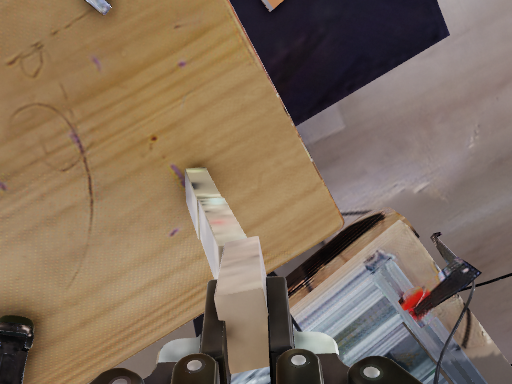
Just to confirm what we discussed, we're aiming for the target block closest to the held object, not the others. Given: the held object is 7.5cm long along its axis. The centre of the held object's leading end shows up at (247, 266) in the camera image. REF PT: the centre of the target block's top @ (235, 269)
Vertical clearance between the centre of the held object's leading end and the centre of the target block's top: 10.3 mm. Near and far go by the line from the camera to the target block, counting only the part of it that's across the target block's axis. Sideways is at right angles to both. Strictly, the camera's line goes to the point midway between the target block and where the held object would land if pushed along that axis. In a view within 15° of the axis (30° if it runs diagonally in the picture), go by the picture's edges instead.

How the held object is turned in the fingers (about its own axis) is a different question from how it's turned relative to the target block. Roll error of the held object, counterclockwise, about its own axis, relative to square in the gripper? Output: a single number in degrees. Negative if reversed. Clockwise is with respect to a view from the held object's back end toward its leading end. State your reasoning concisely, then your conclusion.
Across its leading end, its midline runs from (230, 269) to (263, 262)
Square in the fingers, that would run from (229, 267) to (264, 265)
So it's rolled about 8° counterclockwise
So: 8

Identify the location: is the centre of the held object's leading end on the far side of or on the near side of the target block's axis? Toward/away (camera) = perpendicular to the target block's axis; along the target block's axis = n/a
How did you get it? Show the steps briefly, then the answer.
Leading end at (247, 266), target block at (235, 269)
Gap along the axis ≈ 10.3 mm
Pushed straight on, it lands at (242, 257)
Its miss has a component of 8.5 px to the near side
Scale that way ≈ 1.99 px/mm
Offset = 8.5 / 1.99 = 4.3 mm
So: near side

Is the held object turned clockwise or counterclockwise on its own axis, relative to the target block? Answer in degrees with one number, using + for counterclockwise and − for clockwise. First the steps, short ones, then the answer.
Across its leading end, its midline runs from (230, 269) to (263, 262)
Matched to the target block, that would run from (229, 267) to (264, 265)
So it's rolled about 9° counterclockwise
So: 9

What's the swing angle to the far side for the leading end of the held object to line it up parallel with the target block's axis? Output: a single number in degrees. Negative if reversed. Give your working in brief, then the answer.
If it were straight, the held object would be seen about 27° from end-on
It's seen about 14° from end-on
Its back end leans 27 - 14 = 13° to the near side, so its leading end points to the far side
So: -13

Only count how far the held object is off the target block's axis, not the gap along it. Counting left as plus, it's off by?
-5.5 mm

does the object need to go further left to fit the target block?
yes

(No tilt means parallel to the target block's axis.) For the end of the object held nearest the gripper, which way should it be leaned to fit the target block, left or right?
right

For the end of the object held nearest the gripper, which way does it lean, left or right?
left
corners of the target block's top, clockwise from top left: (217, 245), (250, 242), (252, 292), (219, 296)
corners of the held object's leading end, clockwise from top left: (224, 242), (258, 235), (269, 290), (235, 296)
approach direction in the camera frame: [-0.21, -0.28, 0.94]
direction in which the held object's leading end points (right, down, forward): [-0.02, -0.12, 0.99]
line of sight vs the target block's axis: 26 deg
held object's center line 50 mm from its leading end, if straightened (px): (274, 324)
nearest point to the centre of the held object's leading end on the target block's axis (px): (239, 279)
